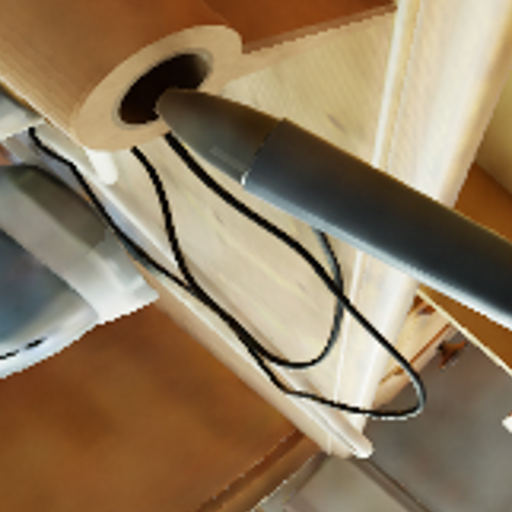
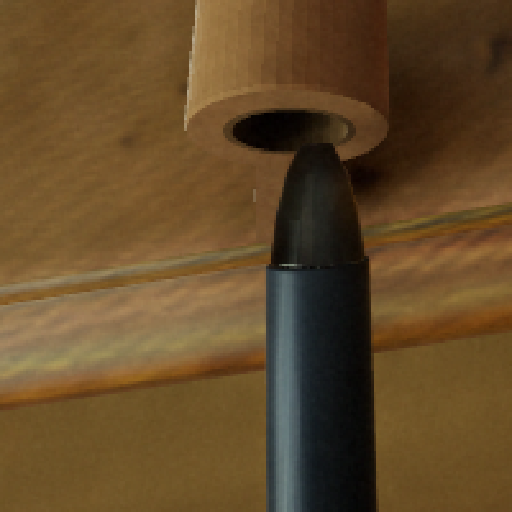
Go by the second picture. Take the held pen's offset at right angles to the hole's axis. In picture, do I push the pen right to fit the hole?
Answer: No

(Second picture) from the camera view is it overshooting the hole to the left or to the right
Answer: to the right

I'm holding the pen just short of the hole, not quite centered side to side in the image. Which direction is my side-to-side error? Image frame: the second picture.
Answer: Rightward.

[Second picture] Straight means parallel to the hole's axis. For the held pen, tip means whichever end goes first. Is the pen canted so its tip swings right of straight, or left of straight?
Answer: Left

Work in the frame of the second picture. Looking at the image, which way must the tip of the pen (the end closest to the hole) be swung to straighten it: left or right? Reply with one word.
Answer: right

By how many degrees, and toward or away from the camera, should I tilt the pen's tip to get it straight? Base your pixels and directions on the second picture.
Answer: 15 degrees, away from the camera.

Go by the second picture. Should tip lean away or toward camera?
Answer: away

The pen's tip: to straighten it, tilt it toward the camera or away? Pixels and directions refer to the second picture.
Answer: Away, by 15°.

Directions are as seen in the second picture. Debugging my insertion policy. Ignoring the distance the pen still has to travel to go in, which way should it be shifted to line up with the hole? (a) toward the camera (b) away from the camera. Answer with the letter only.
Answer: b
